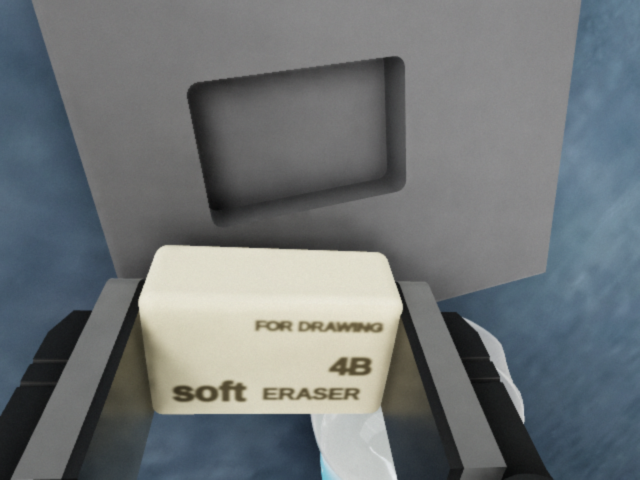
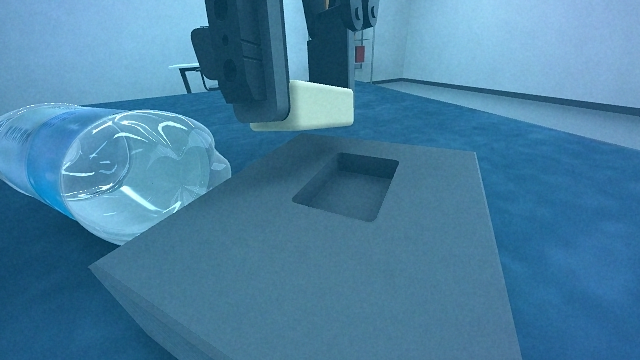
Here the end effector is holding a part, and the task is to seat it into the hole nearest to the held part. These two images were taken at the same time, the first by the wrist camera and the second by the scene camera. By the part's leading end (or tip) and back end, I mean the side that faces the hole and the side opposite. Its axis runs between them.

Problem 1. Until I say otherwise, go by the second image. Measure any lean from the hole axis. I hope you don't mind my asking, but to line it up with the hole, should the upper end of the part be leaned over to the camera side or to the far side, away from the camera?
Camera side
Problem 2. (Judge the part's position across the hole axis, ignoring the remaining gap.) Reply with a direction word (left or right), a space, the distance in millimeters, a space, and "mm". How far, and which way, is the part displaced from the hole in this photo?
left 17 mm
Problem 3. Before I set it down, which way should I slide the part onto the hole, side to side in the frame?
Right
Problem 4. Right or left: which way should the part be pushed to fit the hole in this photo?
It should be pushed to the right.
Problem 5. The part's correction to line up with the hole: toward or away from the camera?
Toward
